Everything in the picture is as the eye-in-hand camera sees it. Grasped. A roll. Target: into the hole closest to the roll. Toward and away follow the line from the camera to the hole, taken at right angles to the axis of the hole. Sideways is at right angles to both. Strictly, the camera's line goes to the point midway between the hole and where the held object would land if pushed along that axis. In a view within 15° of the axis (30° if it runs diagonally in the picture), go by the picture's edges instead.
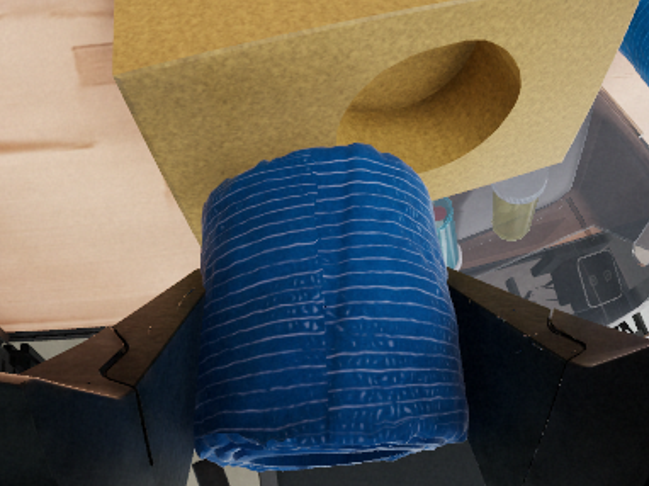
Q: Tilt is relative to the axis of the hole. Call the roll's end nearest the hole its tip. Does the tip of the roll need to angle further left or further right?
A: Further left
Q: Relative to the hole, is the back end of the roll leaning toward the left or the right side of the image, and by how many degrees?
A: Toward the left side, 9 degrees
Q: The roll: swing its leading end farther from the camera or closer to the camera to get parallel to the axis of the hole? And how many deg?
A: closer, 5 deg
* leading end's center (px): x=315, y=204
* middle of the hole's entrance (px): x=431, y=117
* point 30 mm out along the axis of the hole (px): x=480, y=219
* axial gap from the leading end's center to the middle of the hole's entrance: 16.8 mm
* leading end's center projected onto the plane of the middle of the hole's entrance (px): x=297, y=145
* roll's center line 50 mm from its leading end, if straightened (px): x=378, y=429
